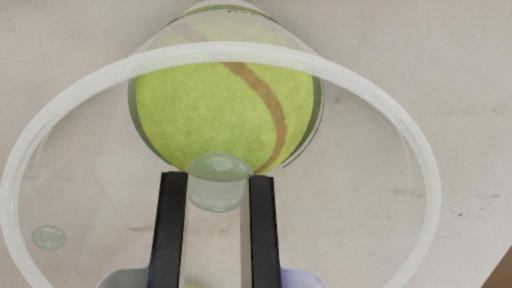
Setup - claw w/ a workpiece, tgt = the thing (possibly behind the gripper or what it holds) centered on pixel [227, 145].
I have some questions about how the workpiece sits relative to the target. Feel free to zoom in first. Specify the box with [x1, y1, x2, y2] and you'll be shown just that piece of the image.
[160, 120, 290, 250]
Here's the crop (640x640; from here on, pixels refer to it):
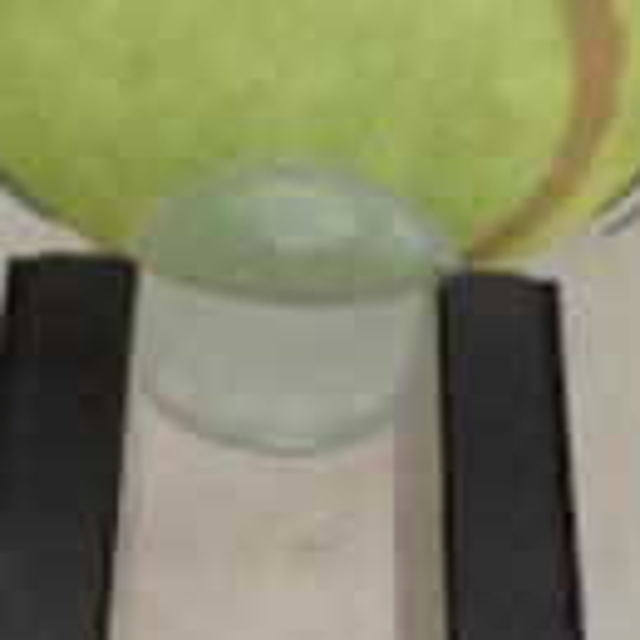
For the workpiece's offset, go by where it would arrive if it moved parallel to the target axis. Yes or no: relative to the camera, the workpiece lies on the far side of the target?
Yes
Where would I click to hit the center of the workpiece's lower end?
(288,279)
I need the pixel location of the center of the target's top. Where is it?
(333,127)
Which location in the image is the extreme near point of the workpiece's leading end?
(285,143)
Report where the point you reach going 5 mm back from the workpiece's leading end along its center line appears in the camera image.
(288,334)
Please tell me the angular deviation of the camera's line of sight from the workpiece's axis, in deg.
39.2°
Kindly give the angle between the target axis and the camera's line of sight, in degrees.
35.4°
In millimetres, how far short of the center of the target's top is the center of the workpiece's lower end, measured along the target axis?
9 mm
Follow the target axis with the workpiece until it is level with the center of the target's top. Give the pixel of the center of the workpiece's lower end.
(288,187)
